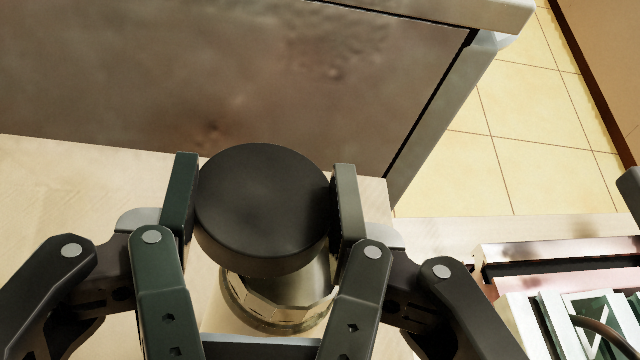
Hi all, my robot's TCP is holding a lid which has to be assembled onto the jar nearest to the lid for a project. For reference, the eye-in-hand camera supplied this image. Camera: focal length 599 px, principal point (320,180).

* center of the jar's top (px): (290,255)
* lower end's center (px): (260,218)
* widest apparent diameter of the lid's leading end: 138 px
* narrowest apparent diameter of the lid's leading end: 112 px
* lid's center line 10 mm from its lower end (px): (264,201)
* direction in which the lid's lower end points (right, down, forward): [-0.18, 0.61, 0.77]
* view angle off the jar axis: 32 degrees
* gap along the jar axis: 5.0 mm
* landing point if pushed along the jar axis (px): (258,225)
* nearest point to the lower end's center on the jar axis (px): (293,248)
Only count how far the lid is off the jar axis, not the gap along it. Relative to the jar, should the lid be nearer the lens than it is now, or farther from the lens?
Nearer
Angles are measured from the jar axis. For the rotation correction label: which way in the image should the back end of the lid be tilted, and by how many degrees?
Right, 5°
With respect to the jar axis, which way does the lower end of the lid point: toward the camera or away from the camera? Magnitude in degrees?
0 degrees
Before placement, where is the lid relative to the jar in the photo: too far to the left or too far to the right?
It's too far to the left.
